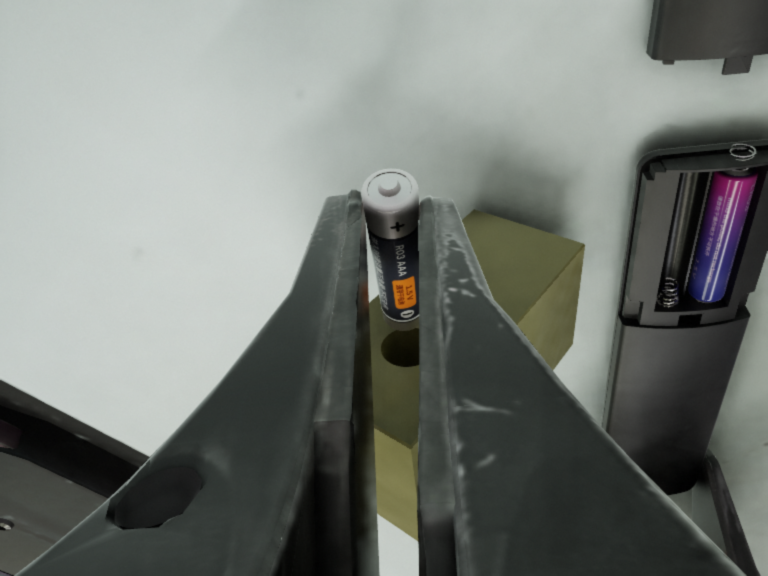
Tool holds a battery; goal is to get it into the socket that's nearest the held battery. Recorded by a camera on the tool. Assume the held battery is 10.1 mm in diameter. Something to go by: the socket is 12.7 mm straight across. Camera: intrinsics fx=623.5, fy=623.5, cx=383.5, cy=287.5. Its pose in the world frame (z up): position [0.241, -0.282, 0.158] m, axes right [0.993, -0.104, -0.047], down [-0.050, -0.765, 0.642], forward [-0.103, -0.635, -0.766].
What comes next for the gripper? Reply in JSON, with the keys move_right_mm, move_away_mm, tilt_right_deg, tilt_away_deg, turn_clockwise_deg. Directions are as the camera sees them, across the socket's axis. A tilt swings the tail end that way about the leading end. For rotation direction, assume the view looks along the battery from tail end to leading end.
{"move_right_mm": 0.0, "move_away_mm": -5.7, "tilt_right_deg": 0, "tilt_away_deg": 17, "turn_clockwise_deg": 0}
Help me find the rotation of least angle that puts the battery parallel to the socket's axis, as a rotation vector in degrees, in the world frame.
[-17, 0, 1]
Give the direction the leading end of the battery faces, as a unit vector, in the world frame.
[-0.02, -0.96, -0.29]
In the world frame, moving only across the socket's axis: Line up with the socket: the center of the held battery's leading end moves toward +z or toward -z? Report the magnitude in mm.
+z, 5.6 mm
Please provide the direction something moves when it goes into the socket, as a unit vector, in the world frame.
[0.00, -1.00, 0.00]
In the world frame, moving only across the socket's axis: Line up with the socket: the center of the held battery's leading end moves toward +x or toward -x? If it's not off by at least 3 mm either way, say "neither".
neither
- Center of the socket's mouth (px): (408, 346)
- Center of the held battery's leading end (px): (404, 313)
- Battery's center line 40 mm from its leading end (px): (390, 198)
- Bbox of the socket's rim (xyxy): [380, 327, 435, 366]
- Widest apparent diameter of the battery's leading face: 43 px
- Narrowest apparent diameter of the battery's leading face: 37 px
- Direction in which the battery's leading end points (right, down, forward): [0.09, 0.54, 0.83]
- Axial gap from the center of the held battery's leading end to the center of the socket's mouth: 5.3 mm
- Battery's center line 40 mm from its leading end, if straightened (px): (386, 157)
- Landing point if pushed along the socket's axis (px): (406, 329)
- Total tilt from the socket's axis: 17°
